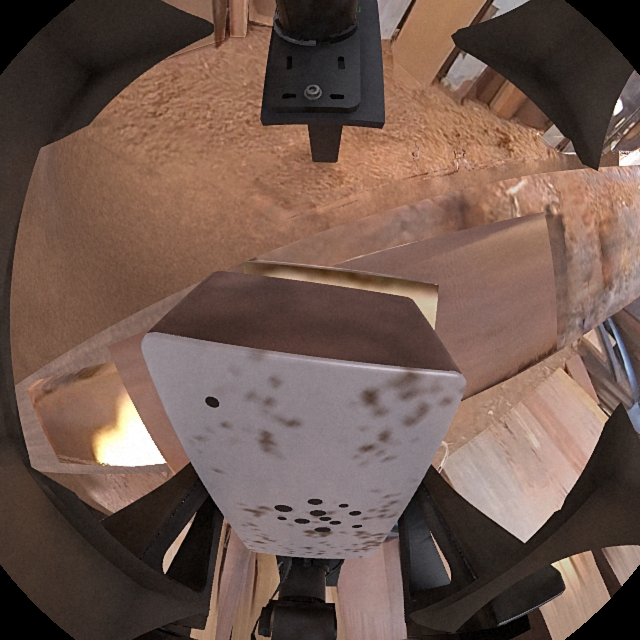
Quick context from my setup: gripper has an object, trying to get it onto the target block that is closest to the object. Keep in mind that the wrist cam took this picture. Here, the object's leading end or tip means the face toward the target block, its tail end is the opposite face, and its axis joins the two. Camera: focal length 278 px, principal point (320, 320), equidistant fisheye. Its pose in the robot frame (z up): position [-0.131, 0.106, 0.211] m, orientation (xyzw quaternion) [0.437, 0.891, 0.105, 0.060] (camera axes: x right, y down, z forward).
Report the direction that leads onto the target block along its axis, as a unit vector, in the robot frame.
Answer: [0.00, 0.00, -1.00]
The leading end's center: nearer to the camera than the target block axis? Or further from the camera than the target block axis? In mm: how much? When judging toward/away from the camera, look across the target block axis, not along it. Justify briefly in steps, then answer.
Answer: Leading end at (311, 431), target block at (339, 396)
Gap along the axis ≈ 43.1 mm
Pushed straight on, it lands at (315, 383)
Its miss has a component of 13.9 px nearer to the camera
Scale that way ≈ 1.62 px/mm
Offset = 13.9 / 1.62 = 8.6 mm
=> Nearer, 8.6 mm
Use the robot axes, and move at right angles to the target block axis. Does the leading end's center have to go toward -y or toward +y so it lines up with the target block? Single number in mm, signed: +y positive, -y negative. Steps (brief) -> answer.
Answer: Move to the right ≈ 12.9 mm, along [-0.63, 0.77, 0.00]
Move further from the camera ≈ 8.6 mm, along [0.77, 0.63, 0.00]
y: 12.9 × 0.77 + 8.6 × 0.63 = 15.4 mm
=> 15.4
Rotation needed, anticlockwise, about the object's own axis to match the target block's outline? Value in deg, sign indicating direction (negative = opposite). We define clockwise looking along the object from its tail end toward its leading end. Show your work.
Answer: Across its leading end, its midline runs from (236, 426) to (388, 431)
Matched to the target block, that would run from (236, 427) to (388, 430)
So it's rolled about 1° clockwise
=> 1
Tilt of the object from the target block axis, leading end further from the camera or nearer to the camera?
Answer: Nearer
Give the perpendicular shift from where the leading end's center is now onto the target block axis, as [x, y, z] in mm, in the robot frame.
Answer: [-1.5, 15.4, 0.0]
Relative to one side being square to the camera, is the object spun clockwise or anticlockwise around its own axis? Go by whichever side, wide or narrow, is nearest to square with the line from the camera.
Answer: Anticlockwise
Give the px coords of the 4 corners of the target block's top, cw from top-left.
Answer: (242, 264), (439, 268), (405, 480), (262, 480)
